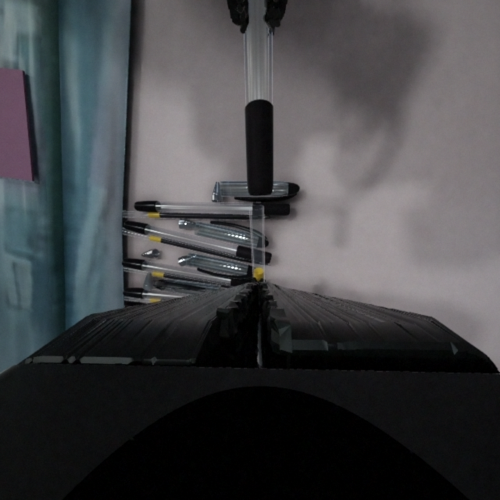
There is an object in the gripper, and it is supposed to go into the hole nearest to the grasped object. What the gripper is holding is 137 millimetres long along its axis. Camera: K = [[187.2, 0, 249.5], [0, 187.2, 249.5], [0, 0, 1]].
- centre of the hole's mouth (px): (260, 194)
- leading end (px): (256, 207)
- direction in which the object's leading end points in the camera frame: [-0.05, -0.83, -0.55]
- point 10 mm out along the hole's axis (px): (261, 221)
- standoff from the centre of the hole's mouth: 4.5 mm
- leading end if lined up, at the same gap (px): (260, 206)
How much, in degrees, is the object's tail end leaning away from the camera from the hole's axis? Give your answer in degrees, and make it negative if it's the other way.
20
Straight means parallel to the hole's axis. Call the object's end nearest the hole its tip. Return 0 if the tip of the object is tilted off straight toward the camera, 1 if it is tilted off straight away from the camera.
0
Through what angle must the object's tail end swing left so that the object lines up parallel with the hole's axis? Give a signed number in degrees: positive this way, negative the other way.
0
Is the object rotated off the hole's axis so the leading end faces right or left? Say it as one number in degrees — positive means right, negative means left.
0
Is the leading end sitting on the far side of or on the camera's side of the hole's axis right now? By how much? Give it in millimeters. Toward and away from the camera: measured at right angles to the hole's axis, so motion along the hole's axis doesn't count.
Unclear from this view: somewhere between 22.0 mm to the camera's side and 6.0 mm to the far side. I'd look again from closer, or from another side.
